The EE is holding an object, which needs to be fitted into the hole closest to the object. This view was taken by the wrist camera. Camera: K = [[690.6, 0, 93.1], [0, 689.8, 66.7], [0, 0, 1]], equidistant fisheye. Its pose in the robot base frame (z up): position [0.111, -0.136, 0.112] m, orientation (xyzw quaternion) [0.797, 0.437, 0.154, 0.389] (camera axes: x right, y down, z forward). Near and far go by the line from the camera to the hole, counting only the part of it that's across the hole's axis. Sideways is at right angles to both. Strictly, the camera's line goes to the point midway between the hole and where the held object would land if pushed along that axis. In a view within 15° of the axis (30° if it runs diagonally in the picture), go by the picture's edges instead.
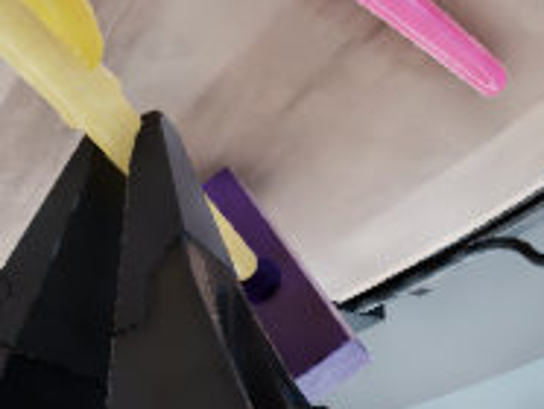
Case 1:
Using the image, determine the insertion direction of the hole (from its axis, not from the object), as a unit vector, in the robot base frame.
[1.00, 0.00, 0.00]
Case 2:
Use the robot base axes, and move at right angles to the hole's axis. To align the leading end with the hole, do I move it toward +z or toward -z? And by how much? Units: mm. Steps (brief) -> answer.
Move toward the bottom of the picture ≈ 0.2 mm, along [0.00, -0.75, 0.67]
Move further from the camera ≈ -2.9 mm, along [0.00, -0.67, -0.75]
z: 0.2 × 0.67 + -2.9 × -0.75 = 2.3 mm
Final answer: +z, 2.3 mm
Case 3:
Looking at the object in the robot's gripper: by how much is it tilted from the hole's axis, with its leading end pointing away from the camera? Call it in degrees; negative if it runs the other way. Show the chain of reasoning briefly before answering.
If it were straight, the object would be seen about 34° from end-on
It's seen about 29° from end-on
Its tail end leans 34 - 29 = 5° nearer to the camera, so its leading end points further from the camera
Final answer: 5
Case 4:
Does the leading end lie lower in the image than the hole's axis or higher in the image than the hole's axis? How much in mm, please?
higher, 0.2 mm
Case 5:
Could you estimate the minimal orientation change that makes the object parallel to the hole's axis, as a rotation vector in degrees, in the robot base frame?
[0, -2, 5]
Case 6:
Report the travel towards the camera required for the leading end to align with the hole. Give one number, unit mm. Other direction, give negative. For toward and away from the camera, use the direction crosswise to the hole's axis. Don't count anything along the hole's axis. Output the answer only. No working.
2.9
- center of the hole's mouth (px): (258, 280)
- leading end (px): (242, 266)
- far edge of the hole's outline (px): (242, 267)
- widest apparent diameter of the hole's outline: 50 px
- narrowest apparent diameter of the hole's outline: 41 px
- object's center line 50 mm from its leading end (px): (166, 183)
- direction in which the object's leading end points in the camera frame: [0.50, 0.58, 0.64]
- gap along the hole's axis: 6.2 mm
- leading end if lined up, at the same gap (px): (249, 272)
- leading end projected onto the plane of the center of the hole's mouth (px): (252, 274)
